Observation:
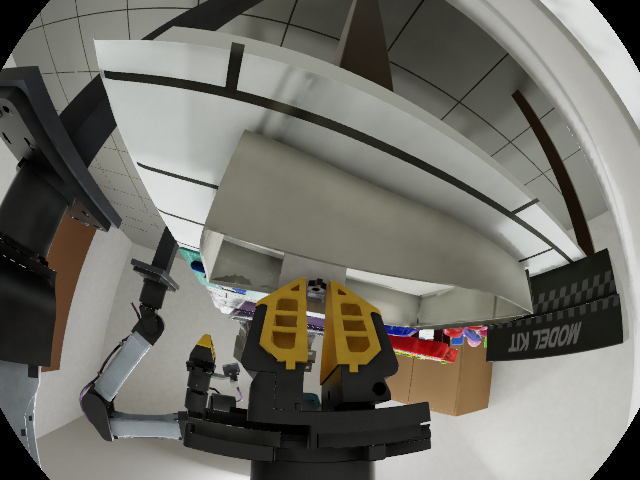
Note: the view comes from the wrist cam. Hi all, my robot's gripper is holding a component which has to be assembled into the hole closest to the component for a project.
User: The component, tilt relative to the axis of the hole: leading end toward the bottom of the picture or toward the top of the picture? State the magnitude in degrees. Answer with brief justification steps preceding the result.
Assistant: Leading end at [313, 290]
20 mm back along its center line: [318, 283]
If it were straight, that would be at [318, 283]
The difference has a component of 0.3 px toward the top of the picture
At about 1.65 px/mm, that's 0.3 / 1.65 = 0.2 mm
Its tail end leans asin(0.2 / 20) = 1° that way, so its leading end points toward the bottom of the picture
Answer: Down, 1 degree

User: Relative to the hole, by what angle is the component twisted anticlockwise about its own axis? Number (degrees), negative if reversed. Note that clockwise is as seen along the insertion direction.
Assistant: -1

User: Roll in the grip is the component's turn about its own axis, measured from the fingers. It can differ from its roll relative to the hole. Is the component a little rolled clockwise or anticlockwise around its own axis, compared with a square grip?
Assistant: Clockwise
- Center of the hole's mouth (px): [316, 297]
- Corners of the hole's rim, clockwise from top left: [308, 292], [325, 295], [324, 302], [306, 299]
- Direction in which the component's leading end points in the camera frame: [-0.18, 0.40, 0.90]

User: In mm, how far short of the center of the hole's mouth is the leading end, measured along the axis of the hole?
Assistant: Can't tell exactly from nearly end-on: about 0 to 15 mm. A look from the side would settle it.
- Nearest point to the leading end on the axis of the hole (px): [318, 295]
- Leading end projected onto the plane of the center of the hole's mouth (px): [311, 292]
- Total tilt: 1 degree
